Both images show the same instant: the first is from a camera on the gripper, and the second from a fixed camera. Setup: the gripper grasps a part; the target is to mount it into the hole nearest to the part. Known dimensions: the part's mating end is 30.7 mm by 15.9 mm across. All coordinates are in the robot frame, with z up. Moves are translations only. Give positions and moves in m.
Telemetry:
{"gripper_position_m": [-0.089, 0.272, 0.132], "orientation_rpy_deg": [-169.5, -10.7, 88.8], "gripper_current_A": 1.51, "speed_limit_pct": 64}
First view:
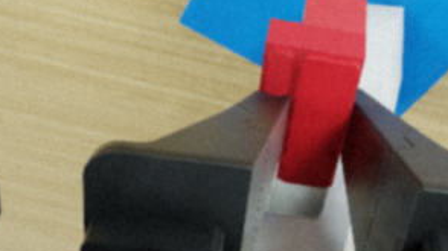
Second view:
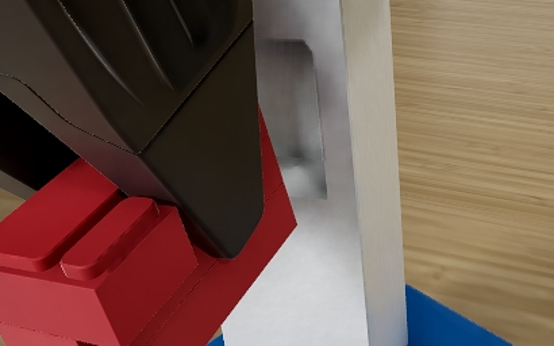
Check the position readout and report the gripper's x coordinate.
-0.089 m
